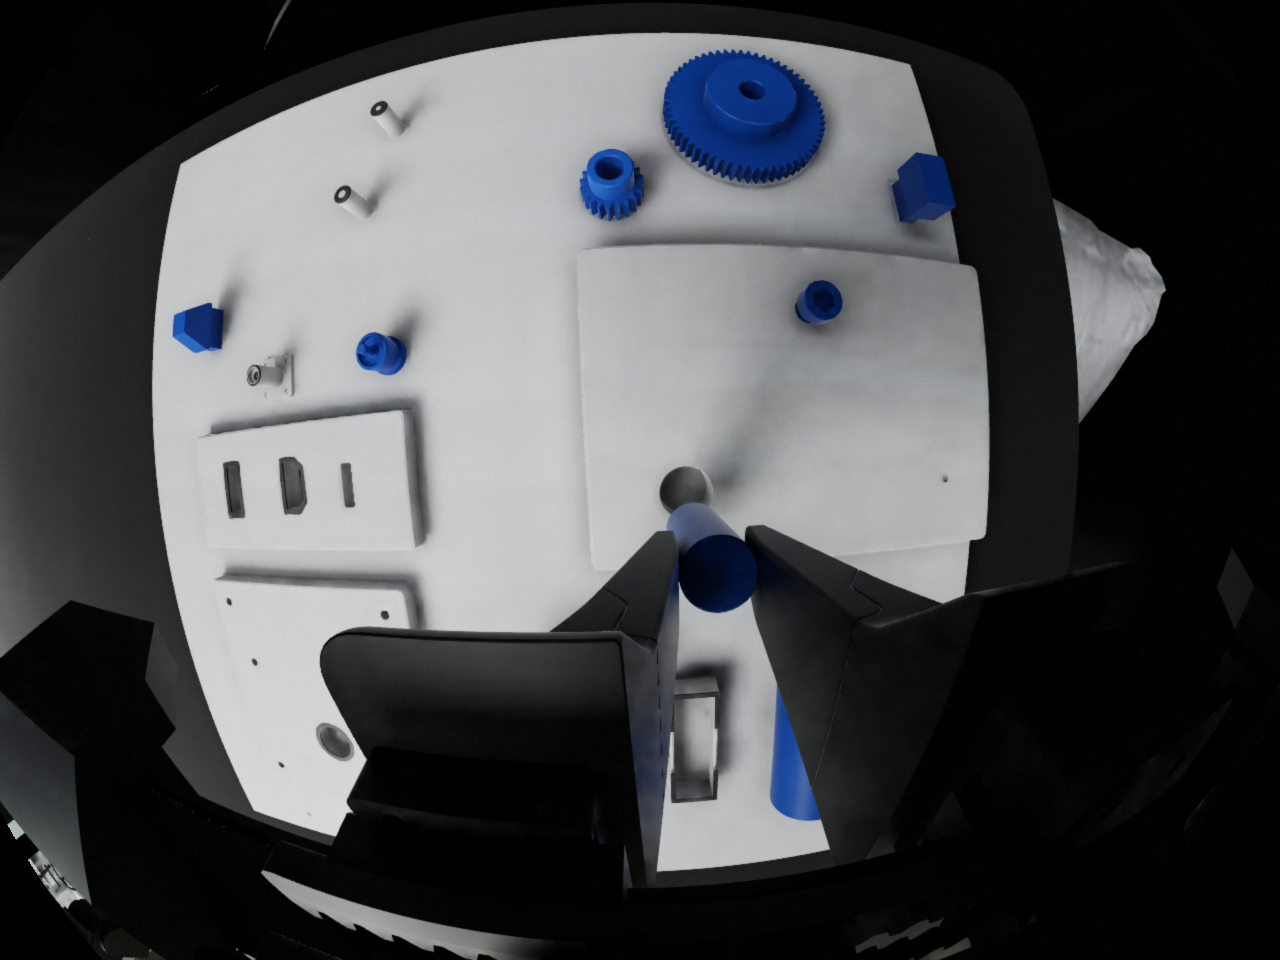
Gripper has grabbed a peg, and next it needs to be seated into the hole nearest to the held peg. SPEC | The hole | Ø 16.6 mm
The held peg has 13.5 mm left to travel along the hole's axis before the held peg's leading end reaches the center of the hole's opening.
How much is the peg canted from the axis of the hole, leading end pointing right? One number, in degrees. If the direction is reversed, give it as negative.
0
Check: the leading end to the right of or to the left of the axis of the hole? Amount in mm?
right, 0.9 mm
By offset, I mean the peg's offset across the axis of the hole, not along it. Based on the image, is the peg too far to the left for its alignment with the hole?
No
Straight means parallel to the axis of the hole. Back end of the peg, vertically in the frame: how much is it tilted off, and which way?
2°, up
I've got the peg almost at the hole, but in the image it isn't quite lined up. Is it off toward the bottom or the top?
bottom
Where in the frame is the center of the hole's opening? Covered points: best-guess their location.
(686, 492)
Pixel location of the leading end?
(693, 529)
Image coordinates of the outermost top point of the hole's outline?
(686, 466)
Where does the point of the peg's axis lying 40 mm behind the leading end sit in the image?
(713, 563)
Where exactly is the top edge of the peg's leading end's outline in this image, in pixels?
(693, 502)
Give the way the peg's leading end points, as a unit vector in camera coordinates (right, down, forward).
[0.00, -0.08, 1.00]
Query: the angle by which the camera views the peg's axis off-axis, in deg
12°
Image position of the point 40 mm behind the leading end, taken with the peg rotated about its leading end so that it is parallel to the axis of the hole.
(713, 568)
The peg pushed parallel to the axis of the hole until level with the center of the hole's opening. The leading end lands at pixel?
(688, 520)
